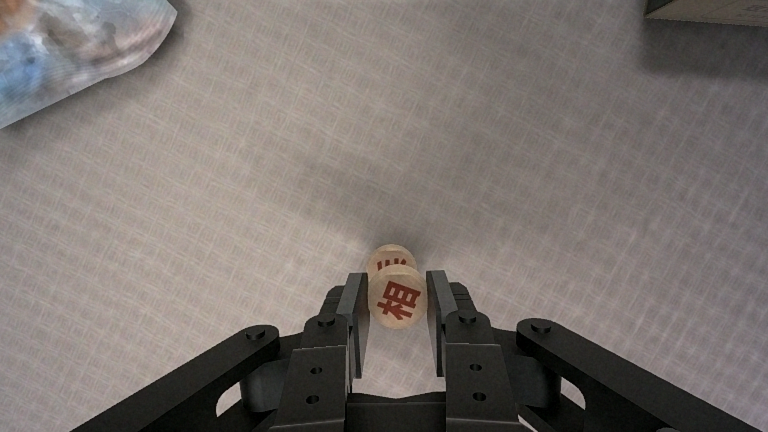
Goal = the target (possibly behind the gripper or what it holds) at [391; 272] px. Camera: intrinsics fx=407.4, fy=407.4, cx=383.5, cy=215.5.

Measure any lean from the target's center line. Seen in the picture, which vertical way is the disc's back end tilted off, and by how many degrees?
Down, 6°
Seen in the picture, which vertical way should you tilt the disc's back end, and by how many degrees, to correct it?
Up, 6°
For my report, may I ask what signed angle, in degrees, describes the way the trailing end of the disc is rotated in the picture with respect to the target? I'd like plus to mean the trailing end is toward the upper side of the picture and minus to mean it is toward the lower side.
-6°
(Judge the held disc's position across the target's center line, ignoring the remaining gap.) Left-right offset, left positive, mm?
-2 mm
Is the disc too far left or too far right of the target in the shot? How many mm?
Right, 2 mm
